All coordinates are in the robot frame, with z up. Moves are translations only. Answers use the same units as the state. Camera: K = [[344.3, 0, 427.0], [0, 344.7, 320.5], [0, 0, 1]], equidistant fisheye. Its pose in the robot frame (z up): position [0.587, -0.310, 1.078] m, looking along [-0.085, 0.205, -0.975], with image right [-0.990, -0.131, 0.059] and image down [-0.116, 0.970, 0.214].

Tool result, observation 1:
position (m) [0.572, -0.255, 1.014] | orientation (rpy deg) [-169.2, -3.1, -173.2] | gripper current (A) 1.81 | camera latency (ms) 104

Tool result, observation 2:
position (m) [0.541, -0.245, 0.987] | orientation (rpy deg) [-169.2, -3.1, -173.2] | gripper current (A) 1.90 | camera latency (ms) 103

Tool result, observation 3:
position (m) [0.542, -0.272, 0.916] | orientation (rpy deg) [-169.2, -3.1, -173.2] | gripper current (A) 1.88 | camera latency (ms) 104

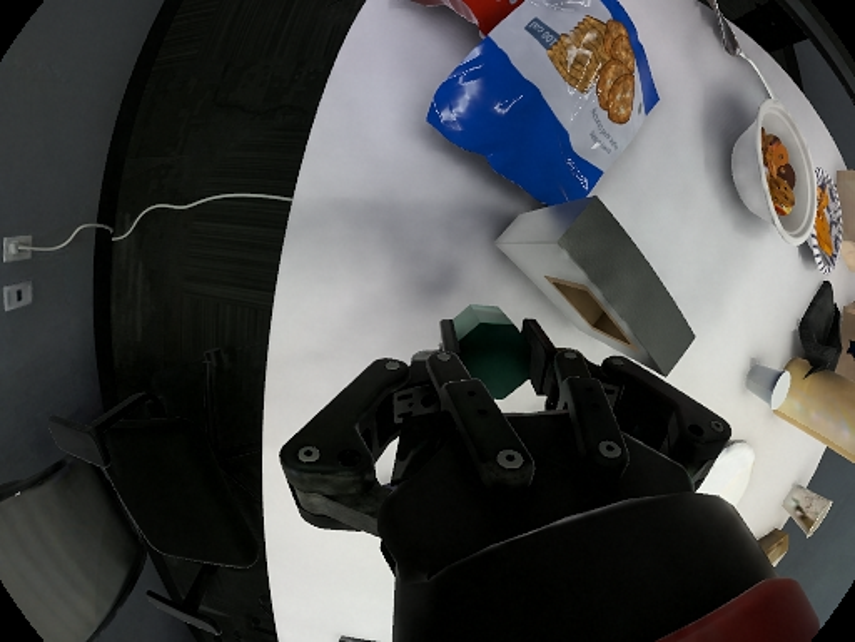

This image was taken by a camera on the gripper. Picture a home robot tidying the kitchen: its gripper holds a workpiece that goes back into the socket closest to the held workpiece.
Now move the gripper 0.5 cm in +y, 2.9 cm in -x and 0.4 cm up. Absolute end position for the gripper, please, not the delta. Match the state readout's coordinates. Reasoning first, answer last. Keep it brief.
Now at [0.542, -0.272, 0.916]
Move by [-0.029, 0.005, 0.004]
x: 0.542 - 0.029 = 0.513
y: -0.272 + 0.005 = -0.267
z: 0.916 + 0.004 = 0.920
Answer: [0.513, -0.267, 0.920]
